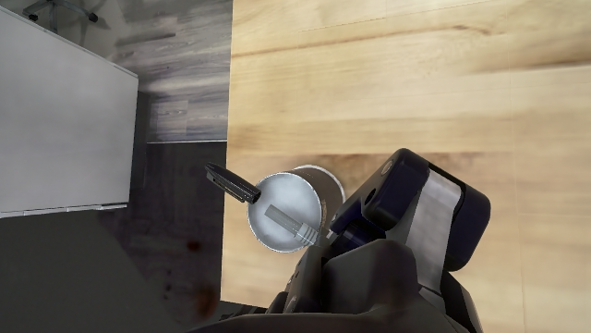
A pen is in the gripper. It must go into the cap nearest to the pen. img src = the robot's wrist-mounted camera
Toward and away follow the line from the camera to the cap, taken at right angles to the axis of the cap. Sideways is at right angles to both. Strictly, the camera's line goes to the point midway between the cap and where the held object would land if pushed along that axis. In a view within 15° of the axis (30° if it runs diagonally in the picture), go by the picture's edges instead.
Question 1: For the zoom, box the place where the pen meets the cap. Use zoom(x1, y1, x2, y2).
zoom(230, 150, 330, 250)
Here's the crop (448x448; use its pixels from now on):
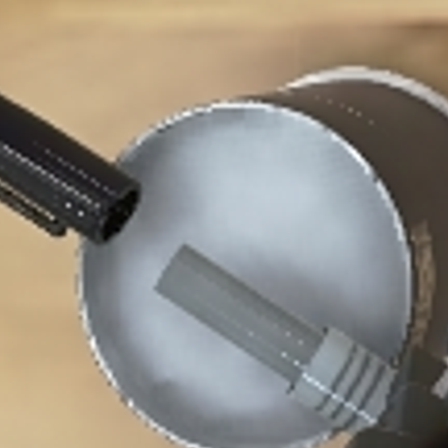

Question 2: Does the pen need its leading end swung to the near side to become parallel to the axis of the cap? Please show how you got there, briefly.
If it were straight, the pen would be seen about 76° from end-on
It's seen about 85° from end-on
Its rear end leans 85 - 76 = 9° to the far side, so its leading end points to the near side
Final answer: no

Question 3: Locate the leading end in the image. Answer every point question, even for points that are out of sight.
(169, 266)

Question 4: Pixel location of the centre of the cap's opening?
(119, 214)

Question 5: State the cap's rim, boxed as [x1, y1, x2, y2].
[100, 188, 138, 240]

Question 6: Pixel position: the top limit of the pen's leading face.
(185, 242)

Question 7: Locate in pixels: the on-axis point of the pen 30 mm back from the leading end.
(327, 371)

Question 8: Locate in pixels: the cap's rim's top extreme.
(137, 188)

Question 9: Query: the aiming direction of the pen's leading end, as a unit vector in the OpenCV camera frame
[-0.84, -0.54, 0.09]

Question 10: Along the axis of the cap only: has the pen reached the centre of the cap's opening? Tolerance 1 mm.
no

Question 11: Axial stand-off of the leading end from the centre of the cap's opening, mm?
13.8 mm

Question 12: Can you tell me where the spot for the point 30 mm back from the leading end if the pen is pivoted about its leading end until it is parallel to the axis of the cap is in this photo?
(327, 371)

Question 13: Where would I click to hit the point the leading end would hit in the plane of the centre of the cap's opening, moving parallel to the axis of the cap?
(101, 221)

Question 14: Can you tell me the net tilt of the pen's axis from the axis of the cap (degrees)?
10 degrees
